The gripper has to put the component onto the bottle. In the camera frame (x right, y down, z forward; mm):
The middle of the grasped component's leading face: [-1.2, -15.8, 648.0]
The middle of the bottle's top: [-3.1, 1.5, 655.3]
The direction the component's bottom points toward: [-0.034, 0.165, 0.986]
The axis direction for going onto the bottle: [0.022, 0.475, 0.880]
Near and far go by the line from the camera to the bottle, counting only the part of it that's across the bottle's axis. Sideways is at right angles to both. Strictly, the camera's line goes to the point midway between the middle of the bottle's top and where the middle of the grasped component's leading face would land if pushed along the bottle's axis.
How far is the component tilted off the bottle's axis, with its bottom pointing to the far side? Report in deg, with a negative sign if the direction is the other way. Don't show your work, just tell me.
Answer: 19
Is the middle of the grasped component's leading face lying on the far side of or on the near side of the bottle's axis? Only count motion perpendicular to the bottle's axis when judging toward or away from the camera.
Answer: Far side
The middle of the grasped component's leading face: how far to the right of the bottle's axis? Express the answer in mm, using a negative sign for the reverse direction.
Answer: 3
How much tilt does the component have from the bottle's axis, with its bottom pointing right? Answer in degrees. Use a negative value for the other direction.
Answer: -2
